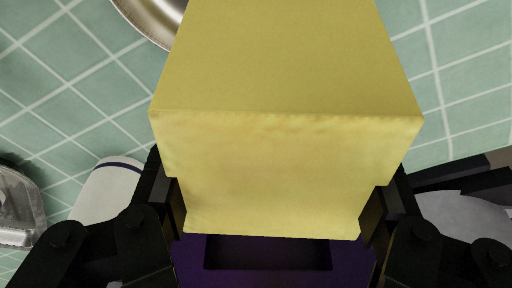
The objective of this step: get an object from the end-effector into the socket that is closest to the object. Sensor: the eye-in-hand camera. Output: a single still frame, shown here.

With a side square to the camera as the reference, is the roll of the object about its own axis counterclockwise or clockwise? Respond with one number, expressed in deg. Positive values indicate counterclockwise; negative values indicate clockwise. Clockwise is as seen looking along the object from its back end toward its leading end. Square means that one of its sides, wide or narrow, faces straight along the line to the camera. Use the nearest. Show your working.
Across its leading end, its midline runs from (195,167) to (345,174)
Square to the camera, that would run from (196,163) to (345,178)
So it's rolled about 4° counterclockwise
So: +4
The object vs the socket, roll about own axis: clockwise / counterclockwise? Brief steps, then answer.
Across its leading end, its midline runs from (195,167) to (345,174)
Matched to the socket, that would run from (195,169) to (344,172)
So it's rolled about 2° clockwise
So: clockwise
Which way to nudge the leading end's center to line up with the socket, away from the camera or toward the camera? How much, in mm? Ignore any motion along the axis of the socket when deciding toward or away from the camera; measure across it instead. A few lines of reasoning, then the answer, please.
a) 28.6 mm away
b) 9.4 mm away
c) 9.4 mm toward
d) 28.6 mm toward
Leading end at (270,171), socket at (267,215)
Gap along the axis ≈ 57.7 mm
Pushed straight in, it lands at (265,228)
Its miss has a component of 13.6 px toward the camera
Scale that way ≈ 1.44 px/mm
Offset = 13.6 / 1.44 = 9.4 mm
So: b
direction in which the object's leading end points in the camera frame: [-0.03, 0.66, 0.75]
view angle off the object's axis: 37 degrees
